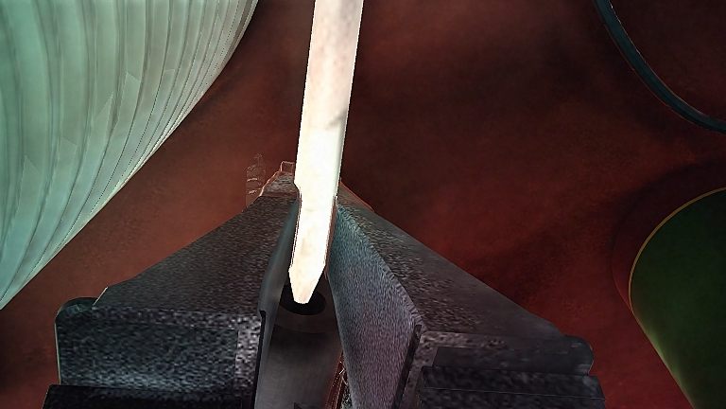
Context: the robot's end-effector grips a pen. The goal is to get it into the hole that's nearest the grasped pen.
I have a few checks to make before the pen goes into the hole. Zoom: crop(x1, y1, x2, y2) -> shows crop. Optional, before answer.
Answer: crop(220, 140, 420, 340)
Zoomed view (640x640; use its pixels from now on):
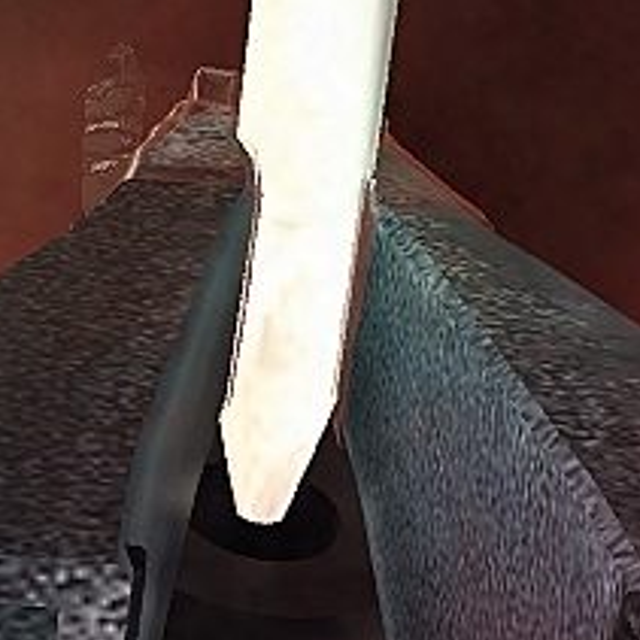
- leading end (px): [260, 512]
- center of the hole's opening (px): [259, 510]
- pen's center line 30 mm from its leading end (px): [309, 128]
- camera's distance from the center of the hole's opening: 19.9 cm
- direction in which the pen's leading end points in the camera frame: [-0.14, 0.93, 0.34]
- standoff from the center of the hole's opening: 3.3 mm
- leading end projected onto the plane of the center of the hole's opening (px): [250, 548]
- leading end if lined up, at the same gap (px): [268, 474]

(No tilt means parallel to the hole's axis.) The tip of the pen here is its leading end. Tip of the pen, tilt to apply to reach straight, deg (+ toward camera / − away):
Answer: -6.5°

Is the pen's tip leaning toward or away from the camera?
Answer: It's leaning toward the camera.

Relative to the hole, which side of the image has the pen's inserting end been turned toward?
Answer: Right

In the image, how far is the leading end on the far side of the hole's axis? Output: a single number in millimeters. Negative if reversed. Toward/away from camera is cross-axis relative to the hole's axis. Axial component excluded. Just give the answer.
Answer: -5.1

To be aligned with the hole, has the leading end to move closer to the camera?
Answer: no
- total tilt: 9.2°
